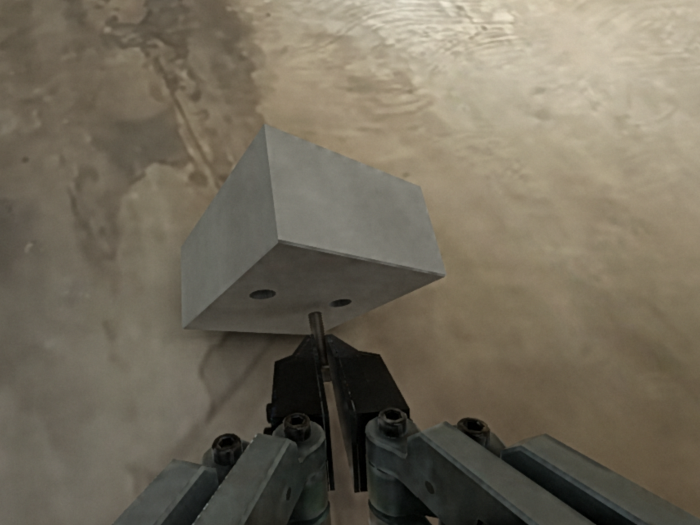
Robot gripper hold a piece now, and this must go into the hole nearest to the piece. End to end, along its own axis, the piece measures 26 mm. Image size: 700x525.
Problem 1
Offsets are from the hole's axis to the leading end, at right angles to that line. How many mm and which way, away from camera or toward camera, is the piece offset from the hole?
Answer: 2.5 mm toward the camera.
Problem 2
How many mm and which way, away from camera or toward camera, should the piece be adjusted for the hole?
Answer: 2.5 mm away from the camera.
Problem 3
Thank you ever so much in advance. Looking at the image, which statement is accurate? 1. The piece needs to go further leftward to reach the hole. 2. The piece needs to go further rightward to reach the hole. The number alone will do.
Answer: 2
